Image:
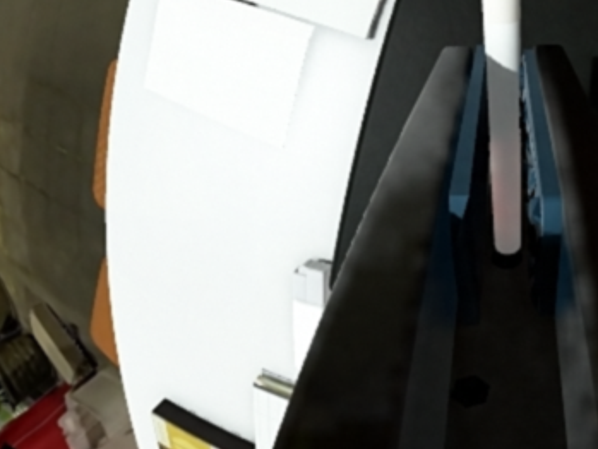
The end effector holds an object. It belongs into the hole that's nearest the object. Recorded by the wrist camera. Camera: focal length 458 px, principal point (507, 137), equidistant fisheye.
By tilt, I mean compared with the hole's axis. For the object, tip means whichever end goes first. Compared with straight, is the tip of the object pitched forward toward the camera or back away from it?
The tip is pitched back away from the camera.

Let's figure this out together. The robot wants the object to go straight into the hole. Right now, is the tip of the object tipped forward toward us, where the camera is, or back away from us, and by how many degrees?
Back away from us, 5 degrees.

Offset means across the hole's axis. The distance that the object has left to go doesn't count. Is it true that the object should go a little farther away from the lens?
No

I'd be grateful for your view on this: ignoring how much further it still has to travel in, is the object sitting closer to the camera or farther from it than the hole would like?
farther

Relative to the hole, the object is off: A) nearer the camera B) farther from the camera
B
